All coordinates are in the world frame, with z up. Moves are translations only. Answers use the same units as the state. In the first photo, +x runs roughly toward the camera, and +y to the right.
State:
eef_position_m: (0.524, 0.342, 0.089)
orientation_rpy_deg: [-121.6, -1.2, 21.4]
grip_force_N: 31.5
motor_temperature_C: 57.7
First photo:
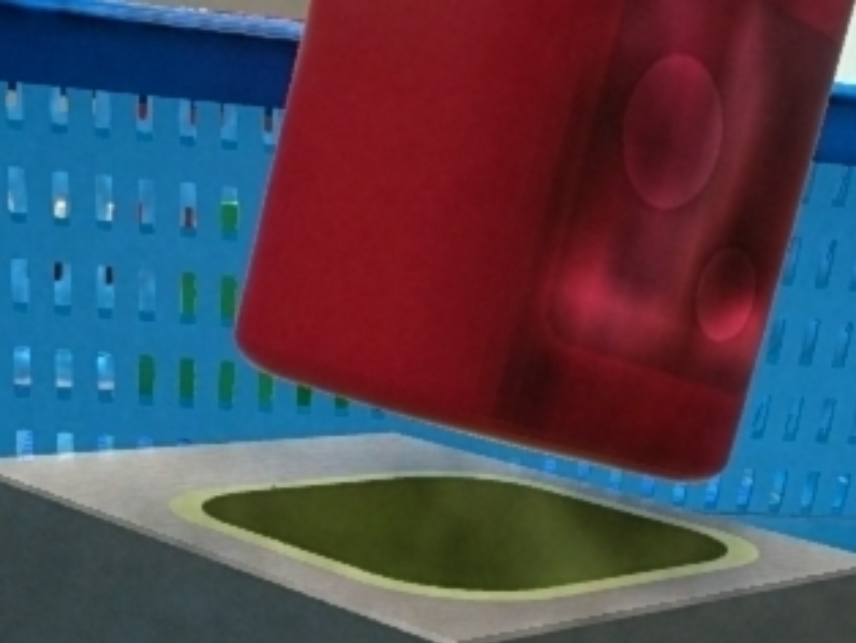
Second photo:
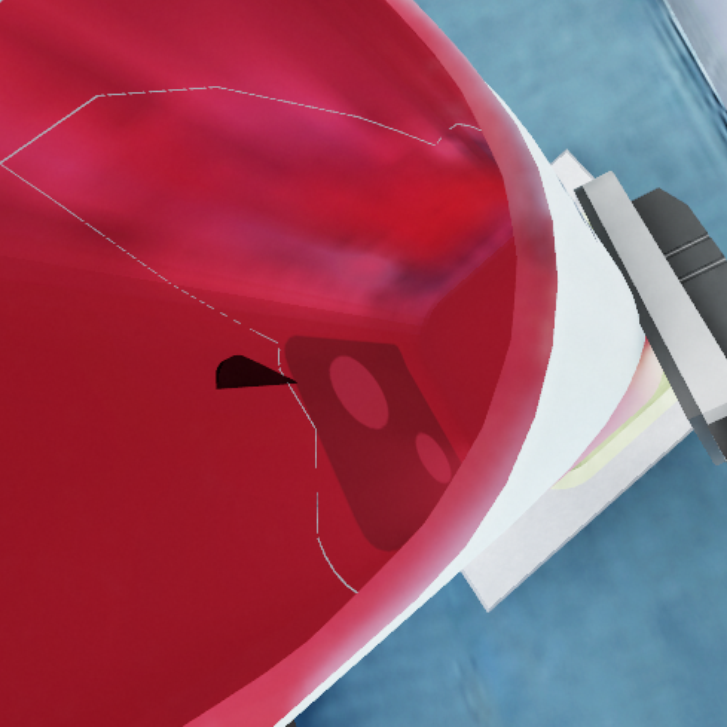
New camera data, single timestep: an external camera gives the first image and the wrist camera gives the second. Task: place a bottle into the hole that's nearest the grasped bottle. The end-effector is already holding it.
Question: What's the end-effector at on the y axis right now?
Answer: 0.342 m
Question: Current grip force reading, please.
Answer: 31.5 N
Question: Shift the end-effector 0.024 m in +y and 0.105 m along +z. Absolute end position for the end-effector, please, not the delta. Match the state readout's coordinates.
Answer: (0.524, 0.366, 0.194)
